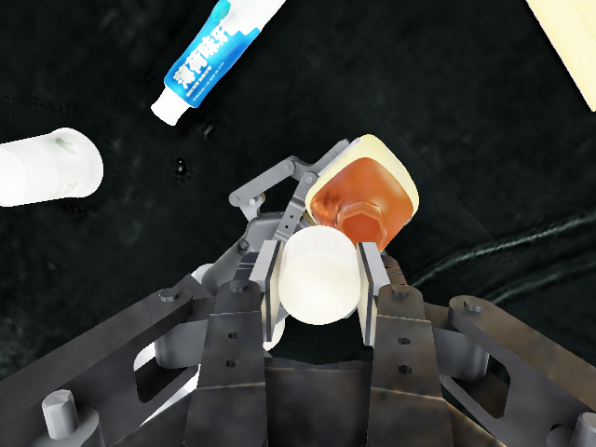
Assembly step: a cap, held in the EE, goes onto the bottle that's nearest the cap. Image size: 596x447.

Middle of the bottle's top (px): (360,235)
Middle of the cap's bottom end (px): (320,259)
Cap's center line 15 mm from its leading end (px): (319,277)
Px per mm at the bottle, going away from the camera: 2.0
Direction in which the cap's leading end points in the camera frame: [0.06, -0.36, 0.93]
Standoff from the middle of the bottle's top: 0.0311 m
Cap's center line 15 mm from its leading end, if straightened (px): (315,273)
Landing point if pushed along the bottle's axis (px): (327,237)
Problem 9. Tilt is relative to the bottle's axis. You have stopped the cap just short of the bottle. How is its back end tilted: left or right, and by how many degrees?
Right, 7.2°
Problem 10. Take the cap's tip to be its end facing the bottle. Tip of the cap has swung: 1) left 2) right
1
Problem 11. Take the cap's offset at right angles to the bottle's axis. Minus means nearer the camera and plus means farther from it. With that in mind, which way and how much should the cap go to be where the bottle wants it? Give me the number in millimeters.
-4.3 mm
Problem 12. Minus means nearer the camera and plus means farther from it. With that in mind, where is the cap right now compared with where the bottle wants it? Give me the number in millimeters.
+4.3 mm
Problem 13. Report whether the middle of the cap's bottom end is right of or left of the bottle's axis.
Left
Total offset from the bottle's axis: 0.0158 m
